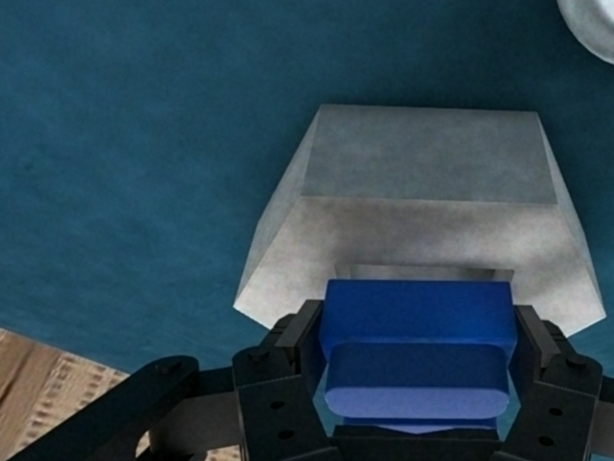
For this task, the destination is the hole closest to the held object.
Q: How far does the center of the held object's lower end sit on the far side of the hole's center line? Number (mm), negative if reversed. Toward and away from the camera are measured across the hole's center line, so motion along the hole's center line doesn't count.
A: -6

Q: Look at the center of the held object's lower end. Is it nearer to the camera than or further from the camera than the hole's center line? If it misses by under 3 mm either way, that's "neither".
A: nearer
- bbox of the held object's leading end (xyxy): [327, 276, 510, 361]
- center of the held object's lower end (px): (419,324)
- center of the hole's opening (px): (421,313)
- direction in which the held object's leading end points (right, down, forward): [0.01, -0.78, 0.63]
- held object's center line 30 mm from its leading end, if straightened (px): (418,403)
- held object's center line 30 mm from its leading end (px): (417,402)

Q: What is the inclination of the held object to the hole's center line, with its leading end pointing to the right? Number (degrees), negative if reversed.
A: 0

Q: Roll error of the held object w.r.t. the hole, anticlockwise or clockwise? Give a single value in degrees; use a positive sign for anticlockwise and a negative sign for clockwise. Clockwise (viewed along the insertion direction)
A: +2
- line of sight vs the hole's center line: 60°

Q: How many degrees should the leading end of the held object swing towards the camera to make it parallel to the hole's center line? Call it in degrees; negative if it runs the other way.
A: +1

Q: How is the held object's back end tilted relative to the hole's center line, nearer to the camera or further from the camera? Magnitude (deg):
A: nearer, 1°
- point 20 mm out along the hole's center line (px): (421,359)

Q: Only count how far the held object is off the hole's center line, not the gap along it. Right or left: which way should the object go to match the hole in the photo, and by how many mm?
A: Right, 1 mm
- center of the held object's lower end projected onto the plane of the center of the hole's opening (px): (419,305)
